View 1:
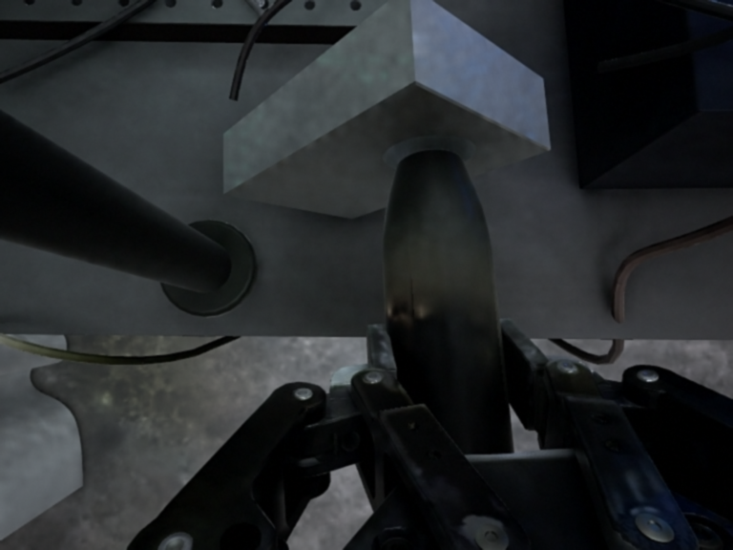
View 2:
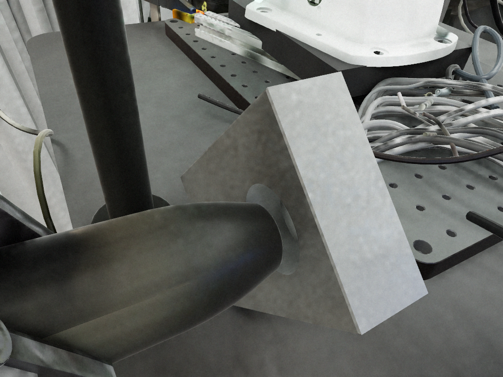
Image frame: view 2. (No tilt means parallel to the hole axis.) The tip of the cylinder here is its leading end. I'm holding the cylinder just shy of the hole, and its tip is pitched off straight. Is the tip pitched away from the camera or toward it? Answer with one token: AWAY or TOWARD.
AWAY

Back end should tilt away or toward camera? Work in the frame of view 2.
away

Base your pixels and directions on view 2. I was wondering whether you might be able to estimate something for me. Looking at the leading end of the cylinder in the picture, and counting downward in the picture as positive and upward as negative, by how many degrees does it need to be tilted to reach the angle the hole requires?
-3°

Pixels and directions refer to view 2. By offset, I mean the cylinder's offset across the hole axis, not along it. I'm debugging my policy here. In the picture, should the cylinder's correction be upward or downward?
Upward

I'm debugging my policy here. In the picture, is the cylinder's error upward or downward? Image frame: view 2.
Downward

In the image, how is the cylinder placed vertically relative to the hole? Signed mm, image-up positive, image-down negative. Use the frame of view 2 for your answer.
-1.4 mm

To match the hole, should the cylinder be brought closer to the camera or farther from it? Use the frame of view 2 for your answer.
Closer

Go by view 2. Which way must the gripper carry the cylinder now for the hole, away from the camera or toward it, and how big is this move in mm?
Toward the camera, 1.5 mm.

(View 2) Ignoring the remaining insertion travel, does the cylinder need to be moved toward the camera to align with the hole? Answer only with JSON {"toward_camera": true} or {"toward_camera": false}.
{"toward_camera": true}
